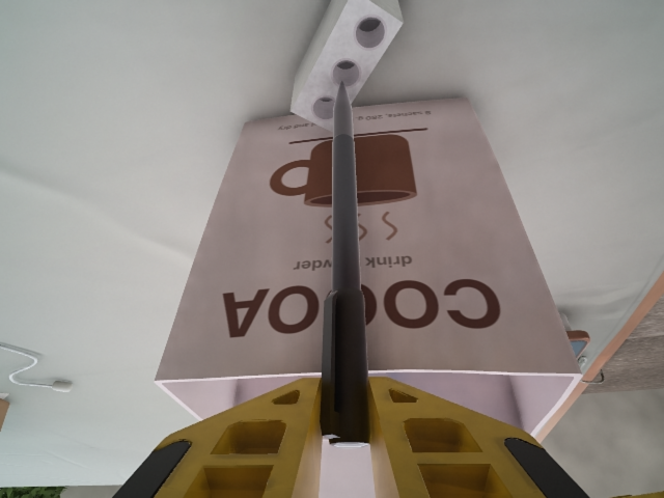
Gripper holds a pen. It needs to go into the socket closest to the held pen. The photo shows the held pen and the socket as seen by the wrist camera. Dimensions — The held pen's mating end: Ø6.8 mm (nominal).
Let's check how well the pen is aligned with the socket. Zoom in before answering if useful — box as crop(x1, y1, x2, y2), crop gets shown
crop(280, 50, 390, 160)
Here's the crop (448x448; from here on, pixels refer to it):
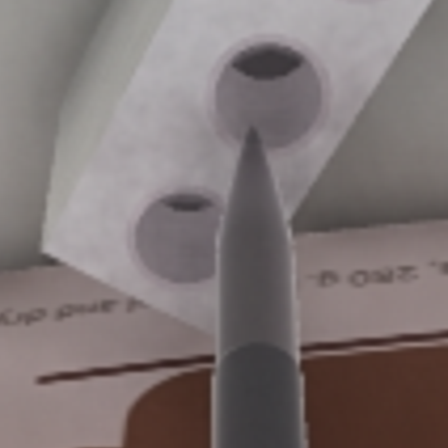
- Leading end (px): (252, 128)
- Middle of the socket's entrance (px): (268, 98)
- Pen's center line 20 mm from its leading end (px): (253, 239)
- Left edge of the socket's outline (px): (214, 99)
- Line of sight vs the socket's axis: 26 degrees
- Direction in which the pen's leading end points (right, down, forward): [0.01, -0.83, 0.56]
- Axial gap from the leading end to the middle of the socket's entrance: 0 mm
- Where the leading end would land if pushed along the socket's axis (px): (252, 128)
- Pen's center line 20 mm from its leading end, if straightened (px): (253, 225)
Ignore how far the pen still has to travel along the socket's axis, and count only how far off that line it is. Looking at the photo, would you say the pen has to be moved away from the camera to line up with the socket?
No
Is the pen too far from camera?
Yes
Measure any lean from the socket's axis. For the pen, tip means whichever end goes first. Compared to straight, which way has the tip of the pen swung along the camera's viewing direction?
Toward the camera
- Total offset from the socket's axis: 4 mm
